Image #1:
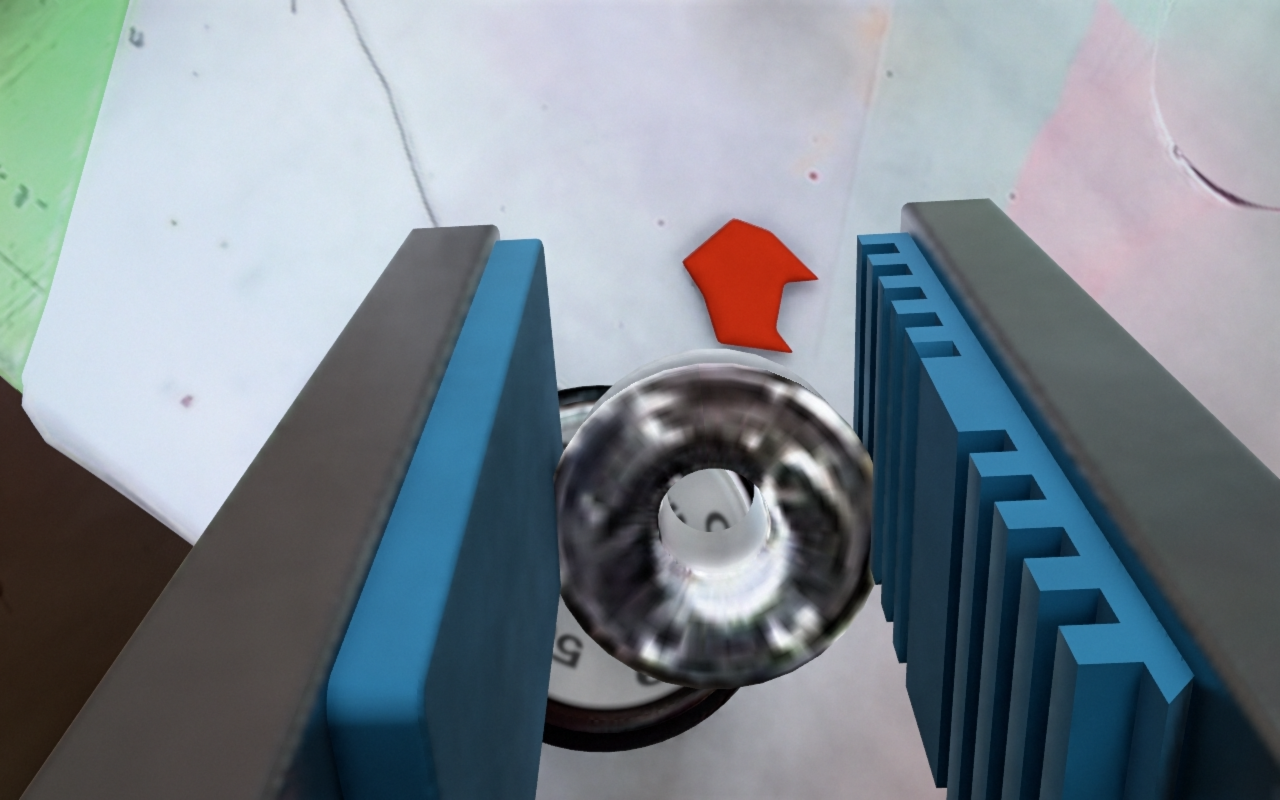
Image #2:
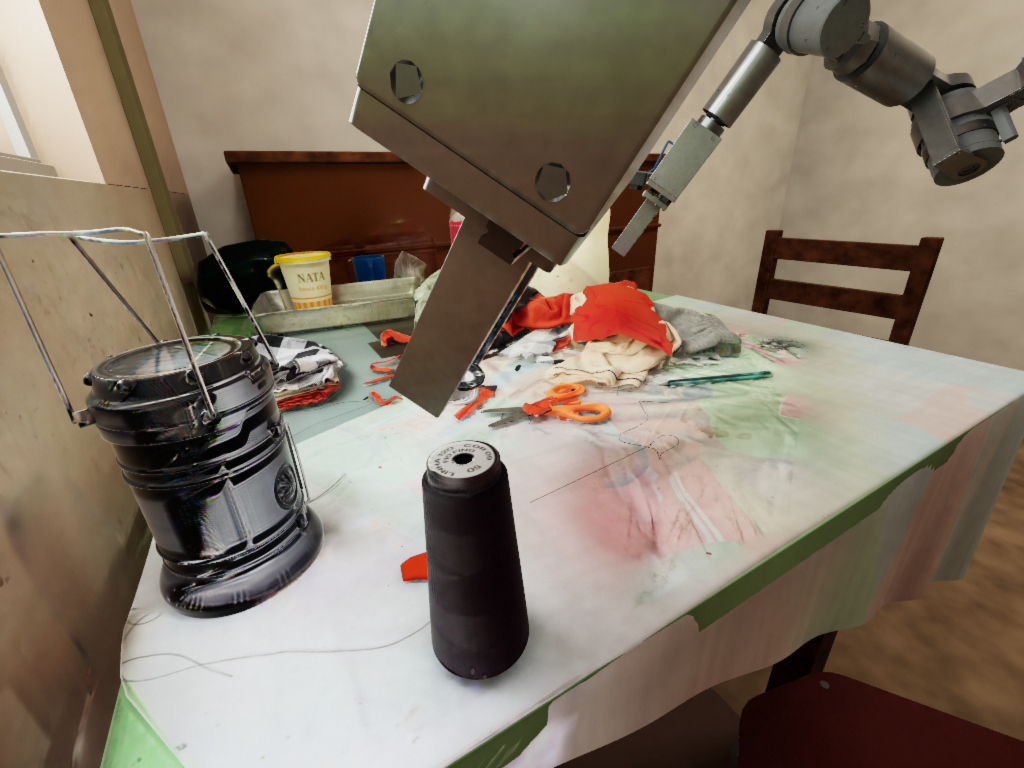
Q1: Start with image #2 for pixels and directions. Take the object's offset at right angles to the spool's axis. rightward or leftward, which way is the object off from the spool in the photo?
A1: leftward
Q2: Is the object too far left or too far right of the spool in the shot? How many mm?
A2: Left, 1.1 mm
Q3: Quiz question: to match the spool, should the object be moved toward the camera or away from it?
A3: Toward it
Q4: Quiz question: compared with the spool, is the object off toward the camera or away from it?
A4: Away from it
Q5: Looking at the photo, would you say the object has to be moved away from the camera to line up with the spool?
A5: No
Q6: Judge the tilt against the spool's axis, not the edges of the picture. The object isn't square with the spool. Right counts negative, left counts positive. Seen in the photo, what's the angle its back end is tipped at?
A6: -14.8°
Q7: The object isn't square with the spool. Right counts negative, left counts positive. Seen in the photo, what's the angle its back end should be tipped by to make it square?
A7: 14.8°
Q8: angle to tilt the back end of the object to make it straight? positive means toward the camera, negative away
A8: -15.2°
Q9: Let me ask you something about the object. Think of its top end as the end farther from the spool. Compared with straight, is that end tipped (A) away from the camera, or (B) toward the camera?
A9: B
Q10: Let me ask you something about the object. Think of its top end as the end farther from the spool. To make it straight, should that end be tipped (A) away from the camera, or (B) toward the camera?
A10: A
